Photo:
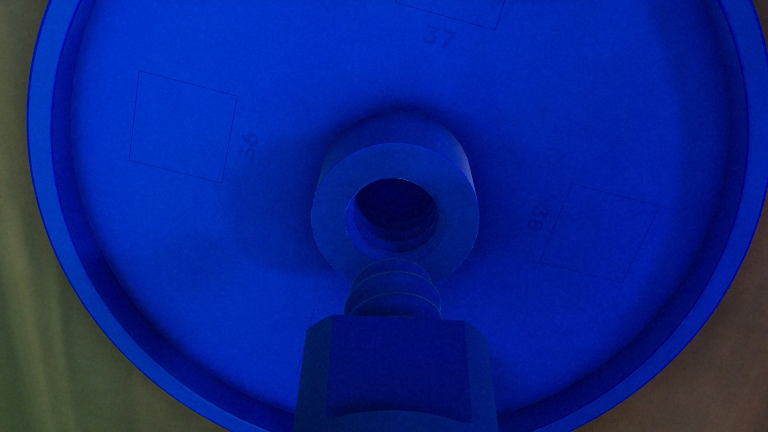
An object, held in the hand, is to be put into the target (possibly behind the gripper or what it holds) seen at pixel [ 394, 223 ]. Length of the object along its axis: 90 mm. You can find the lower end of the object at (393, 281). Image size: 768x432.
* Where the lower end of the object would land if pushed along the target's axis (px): (394, 238)
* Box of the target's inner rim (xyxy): [344, 177, 444, 266]
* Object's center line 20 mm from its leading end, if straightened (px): (392, 331)

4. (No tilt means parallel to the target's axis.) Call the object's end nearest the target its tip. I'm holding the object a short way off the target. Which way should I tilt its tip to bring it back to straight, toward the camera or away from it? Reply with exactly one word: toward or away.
away

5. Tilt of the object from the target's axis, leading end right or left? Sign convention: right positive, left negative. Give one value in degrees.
-1

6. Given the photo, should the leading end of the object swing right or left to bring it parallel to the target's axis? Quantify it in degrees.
1° right
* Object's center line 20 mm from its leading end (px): (393, 349)
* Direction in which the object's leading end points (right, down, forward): [0.01, -0.65, 0.76]
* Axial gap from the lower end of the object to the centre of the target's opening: 21.5 mm

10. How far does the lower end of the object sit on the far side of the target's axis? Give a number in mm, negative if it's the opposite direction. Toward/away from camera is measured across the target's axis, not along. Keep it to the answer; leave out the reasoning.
4.5
